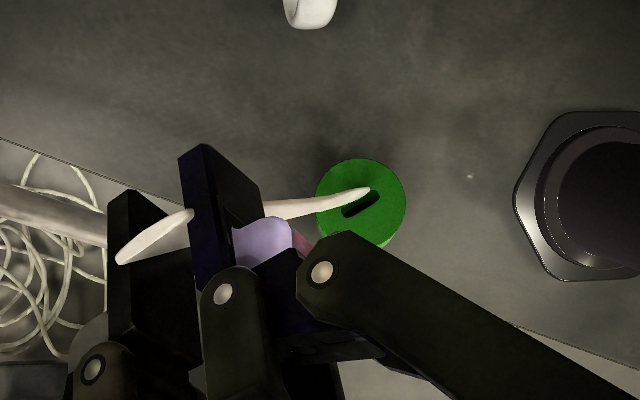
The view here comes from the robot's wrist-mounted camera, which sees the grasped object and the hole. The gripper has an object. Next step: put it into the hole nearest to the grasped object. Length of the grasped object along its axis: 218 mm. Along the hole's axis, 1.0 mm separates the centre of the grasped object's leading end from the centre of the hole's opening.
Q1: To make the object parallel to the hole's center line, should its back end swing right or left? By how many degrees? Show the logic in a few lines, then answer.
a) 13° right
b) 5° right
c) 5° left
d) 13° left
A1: Leading end at (363, 193)
50 mm back along its center line: (340, 198)
If it were straight, that would be at (367, 174)
The difference has a component of 26.6 px left
At about 2.42 px/mm, that's 26.6 / 2.42 = 11.0 mm
Its back end leans asin(11.0 / 50) = 13° that way, so its leading end points right
Answer: a
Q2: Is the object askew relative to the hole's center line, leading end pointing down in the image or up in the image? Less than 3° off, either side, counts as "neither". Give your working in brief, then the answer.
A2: Leading end at (363, 193)
50 mm back along its center line: (340, 198)
If it were straight, that would be at (367, 174)
The difference has a component of 22.8 px down in the image
At about 2.38 px/mm, that's 22.8 / 2.38 = 9.6 mm
Its back end leans asin(9.6 / 50) = 11° that way, so its leading end points up in the image
Answer: Up
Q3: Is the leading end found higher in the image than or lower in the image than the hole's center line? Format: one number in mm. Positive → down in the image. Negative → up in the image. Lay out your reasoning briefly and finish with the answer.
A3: Leading end at (363, 193), hole at (359, 202)
Gap along the axis ≈ 1.0 mm
Pushed straight in, it lands at (363, 194)
Its miss has a component of 8.7 px up in the image
Scale that way ≈ 2.05 px/mm
Offset = 8.7 / 2.05 = 4.2 mm
Answer: -4.2
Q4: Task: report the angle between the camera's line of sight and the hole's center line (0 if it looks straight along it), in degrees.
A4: 8°
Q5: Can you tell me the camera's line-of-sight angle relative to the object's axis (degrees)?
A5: 11°
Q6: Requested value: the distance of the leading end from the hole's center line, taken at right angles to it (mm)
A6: 4.6 mm
